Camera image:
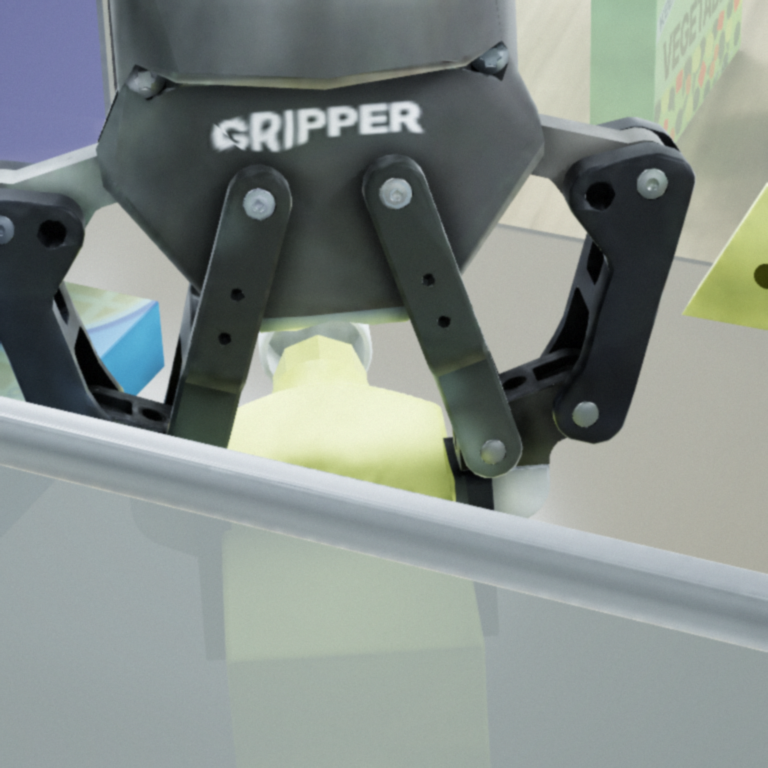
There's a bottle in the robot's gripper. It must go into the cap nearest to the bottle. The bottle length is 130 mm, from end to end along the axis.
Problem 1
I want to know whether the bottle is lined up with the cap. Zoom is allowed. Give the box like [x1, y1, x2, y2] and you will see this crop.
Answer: [160, 260, 430, 530]
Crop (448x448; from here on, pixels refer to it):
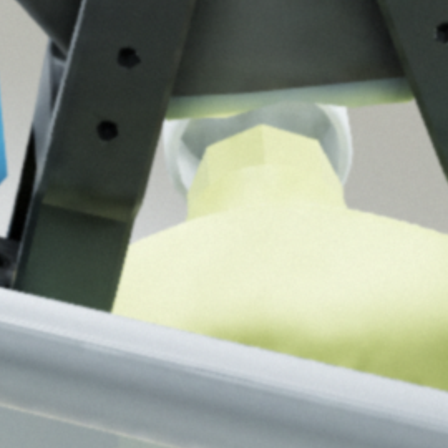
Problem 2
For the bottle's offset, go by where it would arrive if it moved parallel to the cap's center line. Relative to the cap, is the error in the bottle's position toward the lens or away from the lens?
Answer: Away from the lens
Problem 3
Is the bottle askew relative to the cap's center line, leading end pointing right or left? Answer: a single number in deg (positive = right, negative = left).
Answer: 0.9
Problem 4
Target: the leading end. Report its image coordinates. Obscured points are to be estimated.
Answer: (264, 190)
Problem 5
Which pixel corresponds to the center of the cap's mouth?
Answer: (258, 155)
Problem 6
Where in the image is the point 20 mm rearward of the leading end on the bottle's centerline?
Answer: (272, 267)
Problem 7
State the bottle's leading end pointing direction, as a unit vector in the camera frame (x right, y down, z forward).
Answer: [-0.08, -0.53, 0.84]
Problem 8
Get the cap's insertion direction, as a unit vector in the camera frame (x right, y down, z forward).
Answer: [-0.10, -0.53, 0.84]
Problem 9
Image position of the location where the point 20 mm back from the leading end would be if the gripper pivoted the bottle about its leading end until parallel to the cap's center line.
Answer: (275, 267)
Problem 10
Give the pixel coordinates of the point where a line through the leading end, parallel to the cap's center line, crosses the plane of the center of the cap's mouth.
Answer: (261, 165)
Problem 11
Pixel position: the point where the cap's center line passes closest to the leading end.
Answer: (262, 180)
